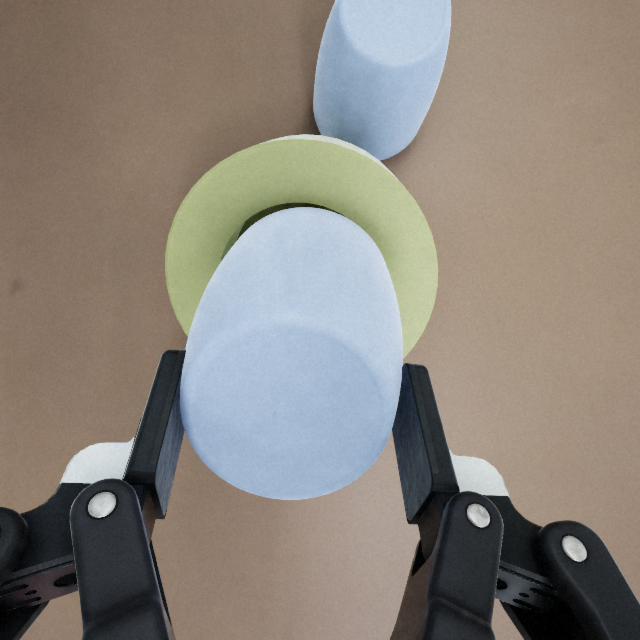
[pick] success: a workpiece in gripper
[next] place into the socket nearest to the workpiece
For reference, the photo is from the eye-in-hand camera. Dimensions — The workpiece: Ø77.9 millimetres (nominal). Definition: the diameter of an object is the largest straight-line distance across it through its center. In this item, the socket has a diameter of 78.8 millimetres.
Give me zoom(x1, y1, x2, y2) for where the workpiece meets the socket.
zoom(90, 150, 480, 540)
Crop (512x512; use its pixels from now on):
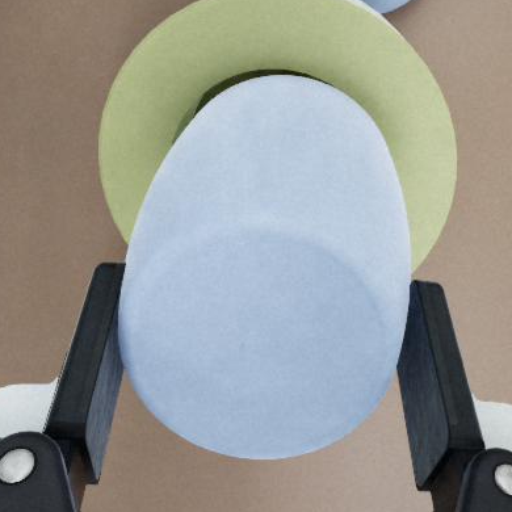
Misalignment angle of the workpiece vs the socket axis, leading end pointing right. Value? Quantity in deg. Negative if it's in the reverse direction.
-1
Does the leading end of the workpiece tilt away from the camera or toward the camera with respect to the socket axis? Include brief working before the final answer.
Leading end at (283, 187)
50 mm back along its center line: (275, 240)
If it were straight, that would be at (270, 252)
The difference has a component of 12.7 px toward the camera
At about 3.22 px/mm, that's 12.7 / 3.22 = 3.9 mm
Its tail end leans asin(3.9 / 50) = 4° that way, so its leading end points away from the camera
Answer: away
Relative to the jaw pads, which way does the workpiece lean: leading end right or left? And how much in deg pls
right, 5 deg
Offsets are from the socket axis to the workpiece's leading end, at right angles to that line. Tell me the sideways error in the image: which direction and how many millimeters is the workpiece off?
Right, 3.4 mm
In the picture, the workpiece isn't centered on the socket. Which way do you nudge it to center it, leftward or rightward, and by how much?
Leftward, 3.4 mm
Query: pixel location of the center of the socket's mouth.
(275, 178)
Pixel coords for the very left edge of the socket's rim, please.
(169, 154)
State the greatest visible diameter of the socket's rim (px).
216 px
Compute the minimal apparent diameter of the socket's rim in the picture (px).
201 px
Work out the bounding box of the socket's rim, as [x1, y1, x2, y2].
[169, 69, 384, 272]
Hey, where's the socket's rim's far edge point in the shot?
(255, 269)
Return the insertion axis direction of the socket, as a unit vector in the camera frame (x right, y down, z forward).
[0.05, -0.42, 0.91]
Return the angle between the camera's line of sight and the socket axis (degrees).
21 deg
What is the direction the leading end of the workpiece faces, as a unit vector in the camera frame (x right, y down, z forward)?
[0.02, -0.35, 0.94]
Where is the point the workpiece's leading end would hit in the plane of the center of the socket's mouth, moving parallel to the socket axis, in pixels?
(284, 180)
